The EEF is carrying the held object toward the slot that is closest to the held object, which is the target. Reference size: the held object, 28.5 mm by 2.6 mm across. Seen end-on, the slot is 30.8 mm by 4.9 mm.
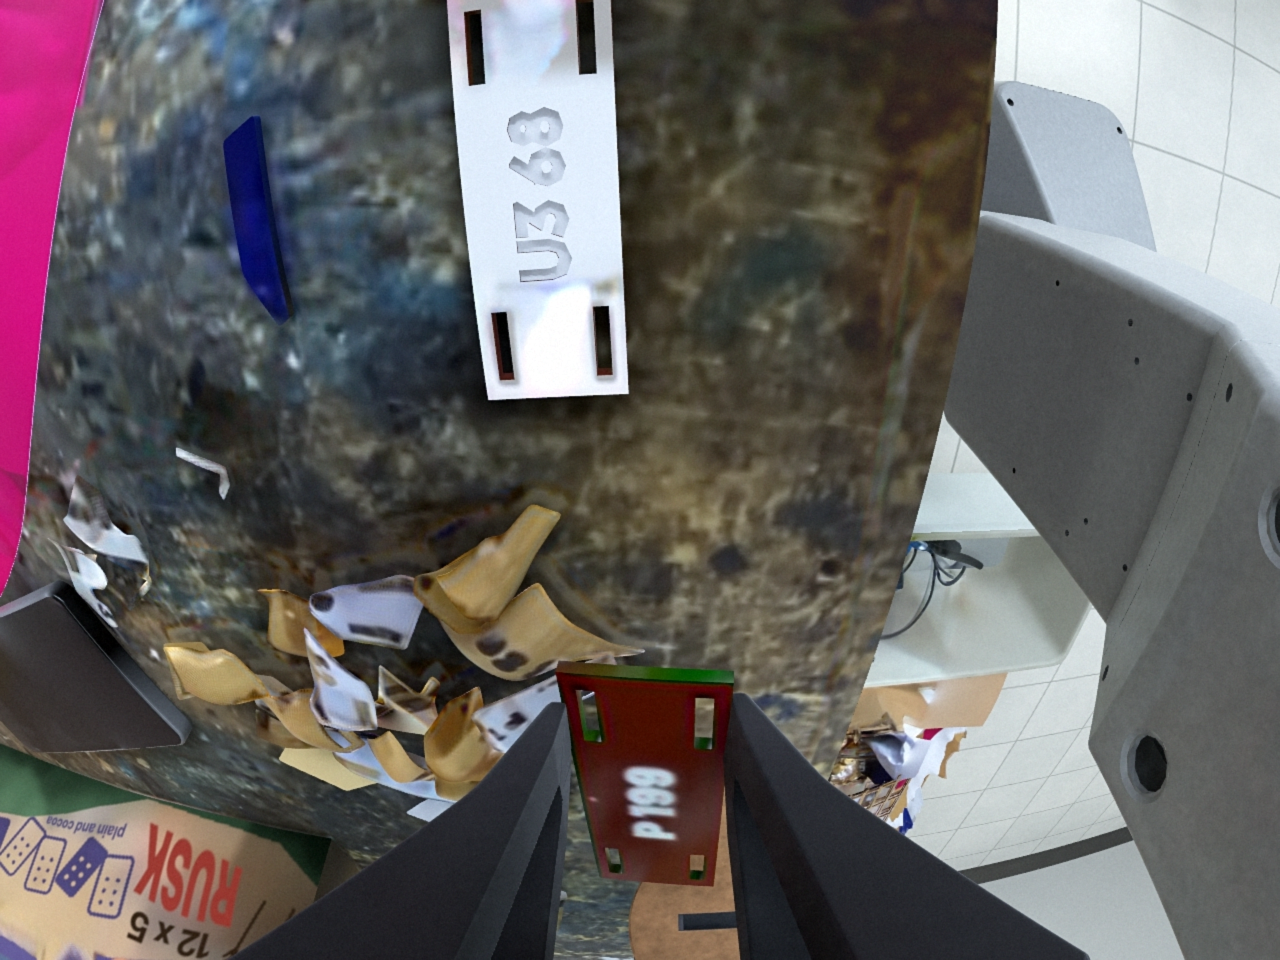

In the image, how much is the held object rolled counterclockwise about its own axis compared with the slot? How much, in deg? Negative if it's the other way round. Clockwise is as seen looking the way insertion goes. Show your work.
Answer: Across its leading end, its midline runs from (600, 873) to (713, 882)
Matched to the slot, that would run from (599, 878) to (713, 876)
So it's rolled about 6° clockwise
Answer: -6
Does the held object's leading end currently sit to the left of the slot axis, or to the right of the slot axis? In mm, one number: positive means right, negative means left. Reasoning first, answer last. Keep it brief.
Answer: Leading end at (656, 878), slot at (739, 919)
Gap along the axis ≈ 23.1 mm
Pushed straight in, it lands at (660, 909)
Its miss has a component of 79.9 px left
Scale that way ≈ 3.63 px/mm
Offset = 79.9 / 3.63 = 22.0 mm
Answer: -22.0
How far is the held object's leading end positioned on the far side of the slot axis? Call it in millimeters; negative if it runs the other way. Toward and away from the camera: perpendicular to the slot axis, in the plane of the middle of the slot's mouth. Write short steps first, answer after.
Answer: Leading end at (656, 878), slot at (739, 919)
Gap along the axis ≈ 23.1 mm
Pushed straight in, it lands at (660, 909)
Its miss has a component of 8.5 px to the far side
Scale that way ≈ 3.16 px/mm
Offset = 8.5 / 3.16 = 2.7 mm
Answer: 2.7
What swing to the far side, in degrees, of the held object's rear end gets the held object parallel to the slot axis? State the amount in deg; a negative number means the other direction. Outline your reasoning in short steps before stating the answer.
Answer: If it were straight, the held object would be seen about 24° from end-on
It's seen about 24° from end-on
Its rear end leans 24 - 24 = 0°
Answer: 0
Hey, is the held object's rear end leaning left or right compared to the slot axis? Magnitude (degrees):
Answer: 1° right
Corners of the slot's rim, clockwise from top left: (683, 914), (793, 906), (795, 922), (683, 930)
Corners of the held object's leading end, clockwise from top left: (601, 868), (714, 877), (713, 886), (599, 877)
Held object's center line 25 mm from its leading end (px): (653, 834)
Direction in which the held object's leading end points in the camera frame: [0.04, 0.86, 0.51]
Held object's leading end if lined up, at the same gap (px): (745, 888)
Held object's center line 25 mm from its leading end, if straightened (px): (652, 834)
